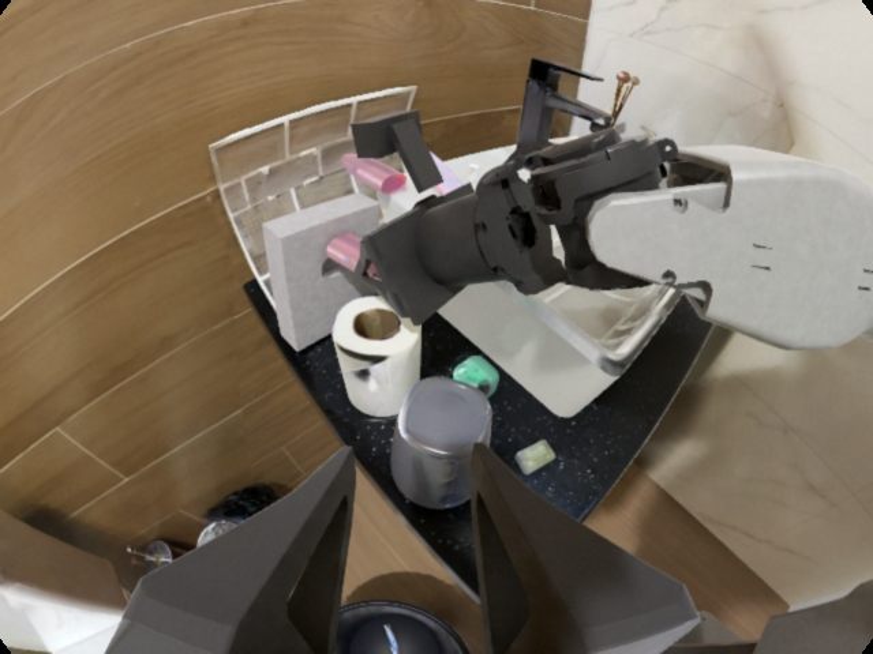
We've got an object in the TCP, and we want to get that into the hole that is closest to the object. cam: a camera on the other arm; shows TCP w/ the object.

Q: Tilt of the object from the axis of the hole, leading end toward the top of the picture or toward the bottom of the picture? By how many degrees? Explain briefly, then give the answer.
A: Leading end at (340, 245)
30 mm back along its center line: (361, 257)
If it were straight, that would be at (359, 258)
The difference has a component of 1.8 px toward the top of the picture
At about 1.08 px/mm, that's 1.8 / 1.08 = 1.7 mm
Its rear end leans asin(1.7 / 30) = 3° that way, so its leading end points toward the bottom of the picture
Answer: Down, 3°
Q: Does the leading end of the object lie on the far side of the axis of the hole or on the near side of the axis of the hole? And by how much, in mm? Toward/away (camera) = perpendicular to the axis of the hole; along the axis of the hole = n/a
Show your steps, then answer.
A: Leading end at (340, 245), hole at (337, 264)
Gap along the axis ≈ 3.6 mm
Pushed straight in, it lands at (338, 244)
Its miss has a component of 11.2 px to the near side
Scale that way ≈ 0.69 px/mm
Offset = 11.2 / 0.69 = 16.2 mm
Answer: Near side, 16.2 mm
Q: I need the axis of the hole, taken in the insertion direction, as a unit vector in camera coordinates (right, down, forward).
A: [-0.74, -0.52, 0.43]
